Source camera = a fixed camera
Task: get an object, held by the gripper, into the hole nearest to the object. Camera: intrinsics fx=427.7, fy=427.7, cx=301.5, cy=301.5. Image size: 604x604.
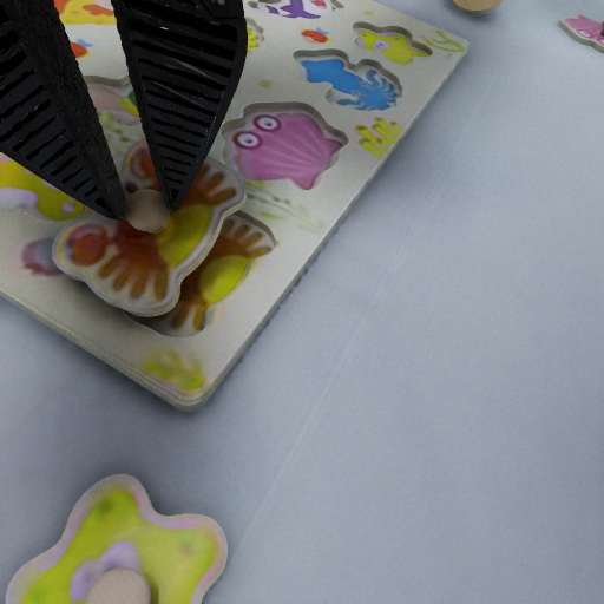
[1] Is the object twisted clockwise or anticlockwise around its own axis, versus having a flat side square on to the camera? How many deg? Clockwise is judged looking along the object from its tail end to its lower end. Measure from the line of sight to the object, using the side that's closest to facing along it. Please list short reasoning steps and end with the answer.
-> Across its lower end, its midline runs from (98, 297) to (203, 158)
Square to the camera, that would run from (67, 265) to (233, 185)
So it's rolled about 30° anticlockwise
=> anticlockwise, 30 deg
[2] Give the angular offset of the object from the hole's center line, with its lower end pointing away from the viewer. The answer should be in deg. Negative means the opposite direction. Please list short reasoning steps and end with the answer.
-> Lower end at (154, 223)
10 mm back along its center line: (144, 207)
If it were straight, that would be at (150, 201)
The difference has a component of 5.0 px toward the viewer
At about 2.32 px/mm, that's 5.0 / 2.32 = 2.2 mm
Its tail end leans asin(2.2 / 10) = 13° that way, so its lower end points away from the viewer
=> +13
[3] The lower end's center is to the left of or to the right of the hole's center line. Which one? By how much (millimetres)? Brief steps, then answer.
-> Lower end at (154, 223), hole at (187, 255)
Gap along the axis ≈ 11.5 mm
Pushed straight in, it lands at (157, 246)
Its miss has a component of 28.7 px to the left
Scale that way ≈ 2.97 px/mm
Offset = 28.7 / 2.97 = 9.7 mm
=> left, 9.7 mm
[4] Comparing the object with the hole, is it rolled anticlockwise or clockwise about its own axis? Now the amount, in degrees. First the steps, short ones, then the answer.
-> Across its lower end, its midline runs from (98, 297) to (203, 158)
Matched to the hole, that would run from (92, 294) to (208, 161)
So it's rolled about 4° anticlockwise
=> anticlockwise, 4 deg
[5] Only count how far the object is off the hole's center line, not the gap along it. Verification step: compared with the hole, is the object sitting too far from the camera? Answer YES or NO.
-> YES
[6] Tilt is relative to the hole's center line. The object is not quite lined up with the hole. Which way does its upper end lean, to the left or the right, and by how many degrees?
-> To the left, 10°
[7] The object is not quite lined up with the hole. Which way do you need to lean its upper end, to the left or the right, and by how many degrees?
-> To the right, 10°
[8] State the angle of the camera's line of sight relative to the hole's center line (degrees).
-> 39 deg
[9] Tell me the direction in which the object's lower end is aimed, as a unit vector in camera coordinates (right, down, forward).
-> [-0.04, 0.33, 0.94]
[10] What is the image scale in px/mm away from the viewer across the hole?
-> 2.2
